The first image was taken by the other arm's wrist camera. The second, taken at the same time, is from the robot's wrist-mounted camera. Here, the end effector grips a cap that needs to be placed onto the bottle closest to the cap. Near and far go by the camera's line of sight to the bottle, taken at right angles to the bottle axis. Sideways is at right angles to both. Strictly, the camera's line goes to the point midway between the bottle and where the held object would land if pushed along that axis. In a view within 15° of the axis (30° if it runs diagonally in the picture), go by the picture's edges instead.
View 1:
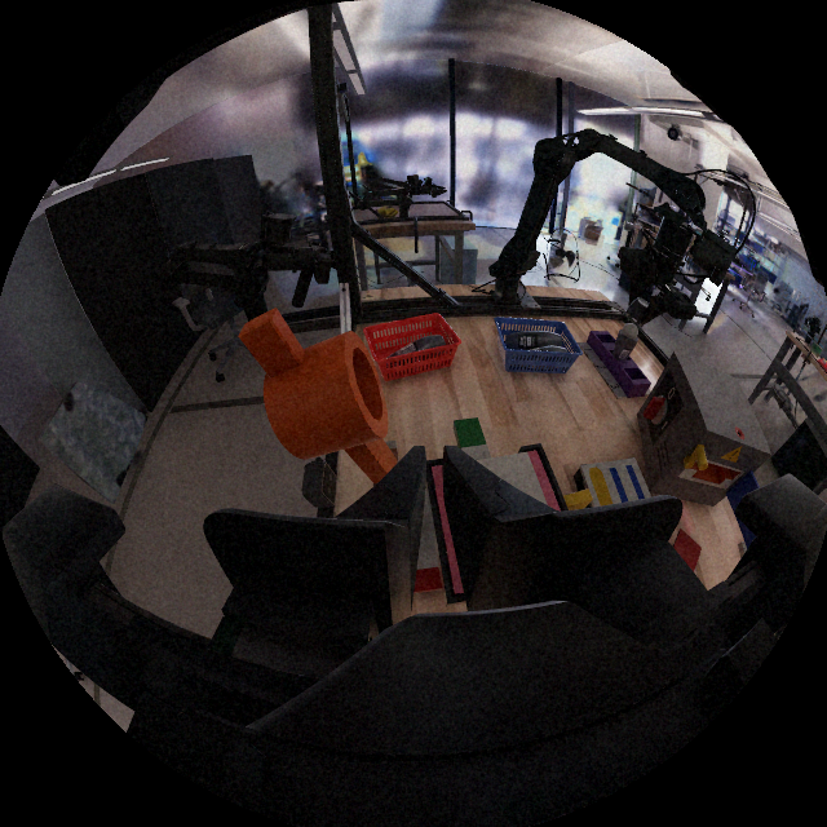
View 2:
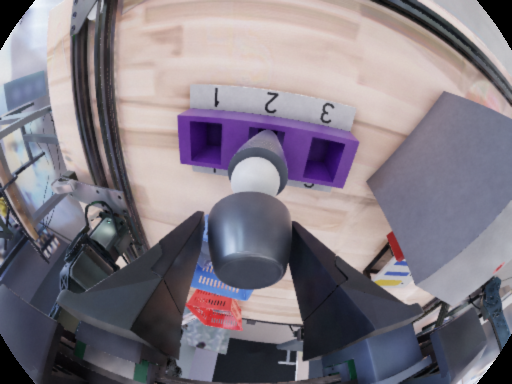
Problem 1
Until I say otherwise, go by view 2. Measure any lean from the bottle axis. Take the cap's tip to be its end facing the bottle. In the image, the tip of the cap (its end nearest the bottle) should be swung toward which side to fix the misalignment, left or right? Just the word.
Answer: right
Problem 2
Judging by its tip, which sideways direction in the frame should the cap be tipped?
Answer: Right
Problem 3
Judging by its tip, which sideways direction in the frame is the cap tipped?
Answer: Left
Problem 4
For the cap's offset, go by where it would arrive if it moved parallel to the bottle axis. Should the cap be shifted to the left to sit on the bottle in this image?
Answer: Yes
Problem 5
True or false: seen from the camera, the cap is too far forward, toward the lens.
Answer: False
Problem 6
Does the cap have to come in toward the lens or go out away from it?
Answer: in
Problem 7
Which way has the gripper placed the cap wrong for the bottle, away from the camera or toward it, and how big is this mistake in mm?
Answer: Away from the camera, 2.3 mm.
